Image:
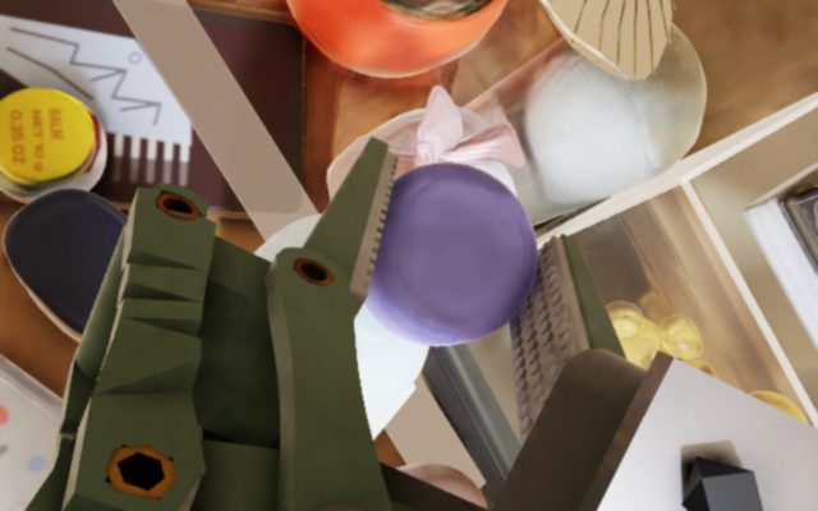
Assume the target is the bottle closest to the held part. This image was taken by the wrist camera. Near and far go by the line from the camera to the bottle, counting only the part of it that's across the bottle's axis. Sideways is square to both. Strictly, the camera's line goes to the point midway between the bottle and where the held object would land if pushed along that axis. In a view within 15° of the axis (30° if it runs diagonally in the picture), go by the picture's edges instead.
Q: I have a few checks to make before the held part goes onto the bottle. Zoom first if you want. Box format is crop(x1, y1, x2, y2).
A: crop(220, 100, 550, 430)
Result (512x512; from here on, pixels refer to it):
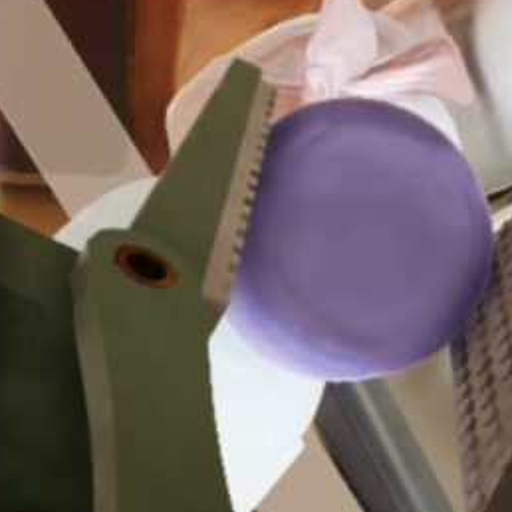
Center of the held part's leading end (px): (335, 247)
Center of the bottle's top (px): (254, 292)
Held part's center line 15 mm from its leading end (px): (365, 231)
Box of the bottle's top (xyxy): [149, 189, 352, 398]
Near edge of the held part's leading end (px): (222, 312)
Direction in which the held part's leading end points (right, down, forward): [-0.25, 0.17, 0.95]
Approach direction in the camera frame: [-0.35, 0.22, 0.91]
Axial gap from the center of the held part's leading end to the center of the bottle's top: 2.9 cm
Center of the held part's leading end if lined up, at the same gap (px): (313, 258)
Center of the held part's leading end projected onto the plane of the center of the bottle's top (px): (274, 282)
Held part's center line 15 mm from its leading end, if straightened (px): (375, 225)
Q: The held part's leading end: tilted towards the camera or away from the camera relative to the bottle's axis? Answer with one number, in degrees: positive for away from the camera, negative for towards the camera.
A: 7
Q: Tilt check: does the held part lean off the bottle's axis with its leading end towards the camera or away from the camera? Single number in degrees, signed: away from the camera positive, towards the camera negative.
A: 7
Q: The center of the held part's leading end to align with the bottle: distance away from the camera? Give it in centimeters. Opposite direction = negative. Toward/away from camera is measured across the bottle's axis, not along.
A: -0.4
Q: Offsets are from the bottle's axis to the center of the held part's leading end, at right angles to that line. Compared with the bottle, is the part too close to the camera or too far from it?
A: Too far
